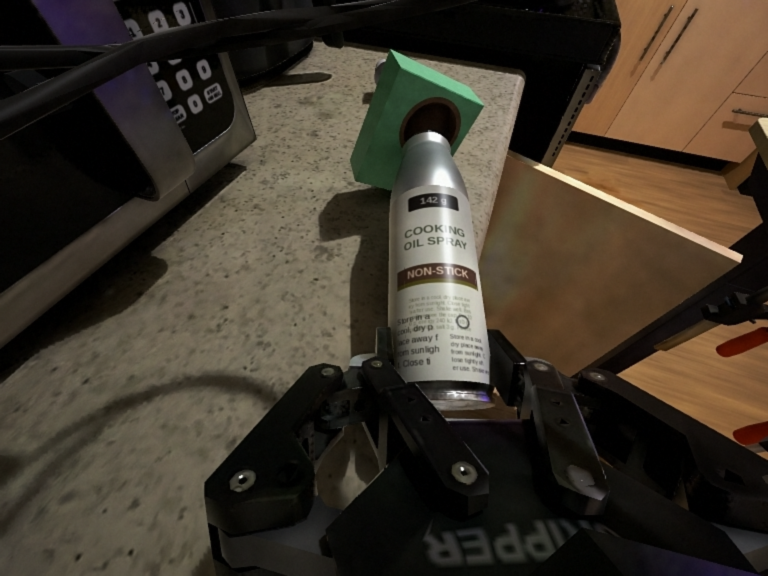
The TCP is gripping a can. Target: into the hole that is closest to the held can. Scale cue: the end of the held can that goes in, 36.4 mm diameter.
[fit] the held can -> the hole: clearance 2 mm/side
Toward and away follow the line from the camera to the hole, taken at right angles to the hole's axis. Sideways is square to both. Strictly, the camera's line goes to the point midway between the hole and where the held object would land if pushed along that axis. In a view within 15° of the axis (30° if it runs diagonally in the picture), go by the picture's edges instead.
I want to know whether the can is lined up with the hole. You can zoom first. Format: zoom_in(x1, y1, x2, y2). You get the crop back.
zoom_in(300, 50, 550, 300)
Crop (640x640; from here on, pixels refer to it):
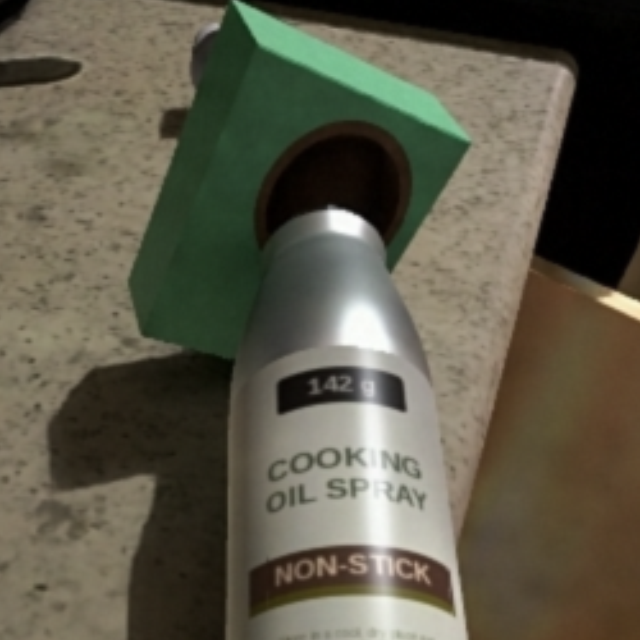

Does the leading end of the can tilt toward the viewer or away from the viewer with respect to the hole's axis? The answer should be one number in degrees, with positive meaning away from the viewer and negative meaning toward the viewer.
-1

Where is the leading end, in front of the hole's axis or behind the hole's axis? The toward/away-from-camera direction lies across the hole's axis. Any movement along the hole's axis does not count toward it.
Behind

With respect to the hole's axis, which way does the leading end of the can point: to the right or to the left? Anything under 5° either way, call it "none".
Right

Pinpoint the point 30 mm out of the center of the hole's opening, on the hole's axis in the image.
(364, 265)

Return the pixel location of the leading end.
(320, 241)

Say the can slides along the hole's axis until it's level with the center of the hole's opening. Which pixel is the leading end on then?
(316, 233)

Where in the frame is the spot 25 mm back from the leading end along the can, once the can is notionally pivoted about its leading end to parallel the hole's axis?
(345, 289)

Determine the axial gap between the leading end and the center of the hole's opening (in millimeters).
4.2

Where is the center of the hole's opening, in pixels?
(333, 208)

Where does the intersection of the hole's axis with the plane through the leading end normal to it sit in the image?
(337, 216)
